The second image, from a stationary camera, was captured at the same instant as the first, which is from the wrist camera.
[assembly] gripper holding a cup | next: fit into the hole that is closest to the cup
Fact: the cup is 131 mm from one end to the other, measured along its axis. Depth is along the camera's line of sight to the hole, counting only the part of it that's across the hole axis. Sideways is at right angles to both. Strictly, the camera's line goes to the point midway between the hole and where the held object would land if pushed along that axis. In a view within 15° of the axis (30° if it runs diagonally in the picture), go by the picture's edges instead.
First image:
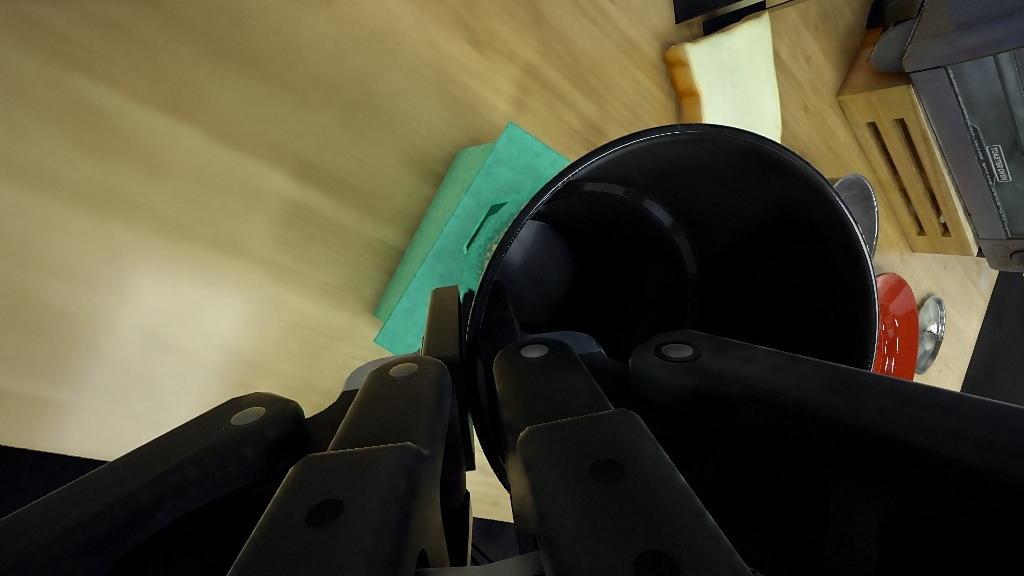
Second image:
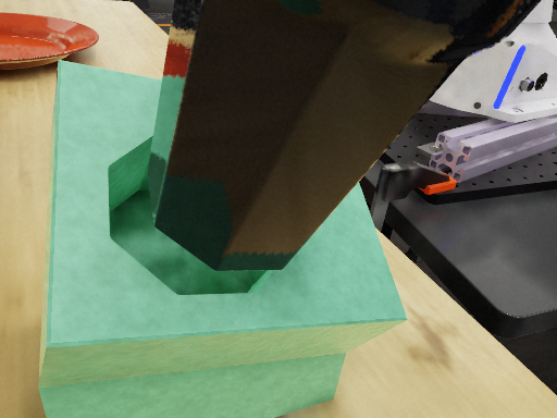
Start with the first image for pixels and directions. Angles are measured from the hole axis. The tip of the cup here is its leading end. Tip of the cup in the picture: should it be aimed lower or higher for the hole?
lower

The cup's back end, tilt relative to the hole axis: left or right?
right

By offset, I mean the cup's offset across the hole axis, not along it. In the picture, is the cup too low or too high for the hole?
It's too low in the picture.

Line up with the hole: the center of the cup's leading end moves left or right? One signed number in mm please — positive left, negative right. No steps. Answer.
-5.1

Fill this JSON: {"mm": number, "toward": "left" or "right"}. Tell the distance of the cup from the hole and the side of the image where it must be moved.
{"mm": 5.1, "toward": "right"}
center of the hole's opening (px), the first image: (535, 259)
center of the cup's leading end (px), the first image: (524, 269)
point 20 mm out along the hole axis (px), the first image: (540, 261)
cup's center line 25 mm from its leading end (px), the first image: (539, 276)
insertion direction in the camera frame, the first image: [-0.06, -0.09, 0.99]
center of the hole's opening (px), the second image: (206, 206)
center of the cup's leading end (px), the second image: (231, 204)
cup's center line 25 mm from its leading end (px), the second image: (258, 146)
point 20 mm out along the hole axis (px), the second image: (228, 170)
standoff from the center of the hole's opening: 5.9 mm
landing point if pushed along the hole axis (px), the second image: (224, 213)
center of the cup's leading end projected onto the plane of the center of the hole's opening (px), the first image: (523, 268)
